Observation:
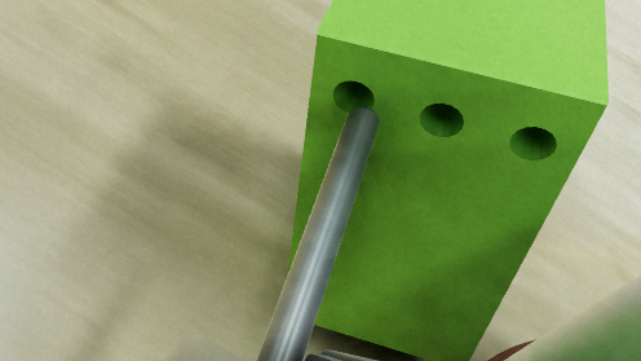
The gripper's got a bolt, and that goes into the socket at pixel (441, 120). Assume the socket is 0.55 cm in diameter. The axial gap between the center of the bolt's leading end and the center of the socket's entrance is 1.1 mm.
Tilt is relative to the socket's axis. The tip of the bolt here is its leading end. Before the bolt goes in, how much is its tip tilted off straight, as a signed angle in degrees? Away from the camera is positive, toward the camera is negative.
-4°

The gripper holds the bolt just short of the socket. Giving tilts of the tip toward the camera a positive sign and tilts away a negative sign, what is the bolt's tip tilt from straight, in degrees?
+4°

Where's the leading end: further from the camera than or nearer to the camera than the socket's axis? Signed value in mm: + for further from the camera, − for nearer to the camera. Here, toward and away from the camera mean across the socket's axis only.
1.5

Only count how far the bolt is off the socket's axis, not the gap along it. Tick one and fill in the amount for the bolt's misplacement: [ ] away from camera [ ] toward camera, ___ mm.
Away from camera, 1.5 mm

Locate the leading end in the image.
(365, 115)

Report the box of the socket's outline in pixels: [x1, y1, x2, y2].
[419, 103, 464, 137]

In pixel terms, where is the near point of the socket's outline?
(447, 104)

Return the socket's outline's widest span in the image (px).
45

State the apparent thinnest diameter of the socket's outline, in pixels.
33

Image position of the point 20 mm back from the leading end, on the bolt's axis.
(322, 237)

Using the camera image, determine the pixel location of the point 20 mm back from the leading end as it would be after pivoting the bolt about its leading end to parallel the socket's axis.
(324, 230)

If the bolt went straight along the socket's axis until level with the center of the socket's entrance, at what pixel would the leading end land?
(366, 109)

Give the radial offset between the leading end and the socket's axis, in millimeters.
9.6
